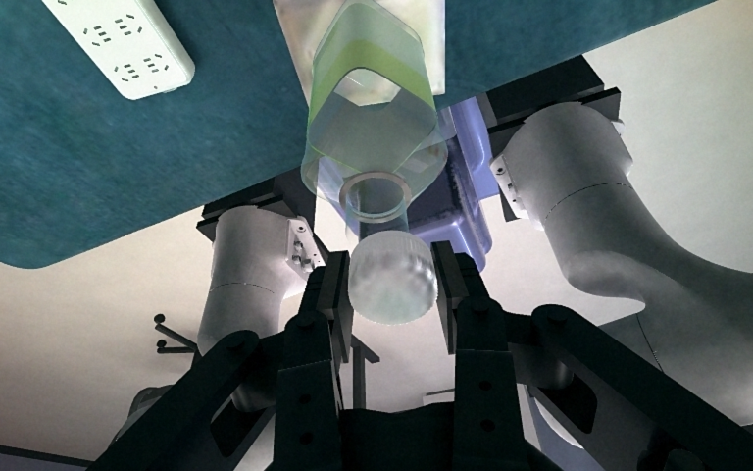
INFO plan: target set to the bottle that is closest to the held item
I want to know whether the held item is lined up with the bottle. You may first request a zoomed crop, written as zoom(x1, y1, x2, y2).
zoom(290, 110, 500, 320)
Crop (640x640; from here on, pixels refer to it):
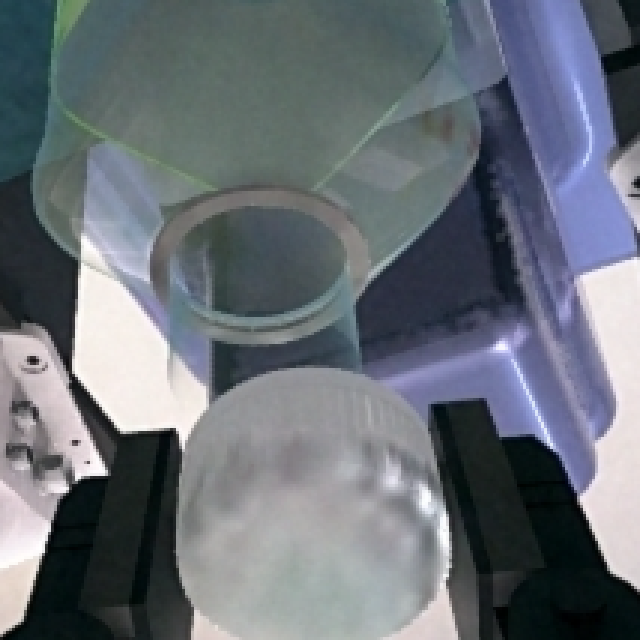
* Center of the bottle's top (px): x=259, y=273
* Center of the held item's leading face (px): x=308, y=469
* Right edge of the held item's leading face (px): x=435, y=462
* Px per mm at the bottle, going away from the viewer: 4.9
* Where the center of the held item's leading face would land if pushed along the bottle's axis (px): x=292, y=271
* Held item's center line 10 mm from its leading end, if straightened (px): x=313, y=537
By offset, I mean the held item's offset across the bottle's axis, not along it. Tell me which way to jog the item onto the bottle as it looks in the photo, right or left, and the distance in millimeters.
Left, 4.8 millimeters
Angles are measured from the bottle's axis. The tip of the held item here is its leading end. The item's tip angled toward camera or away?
away
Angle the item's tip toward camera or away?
toward
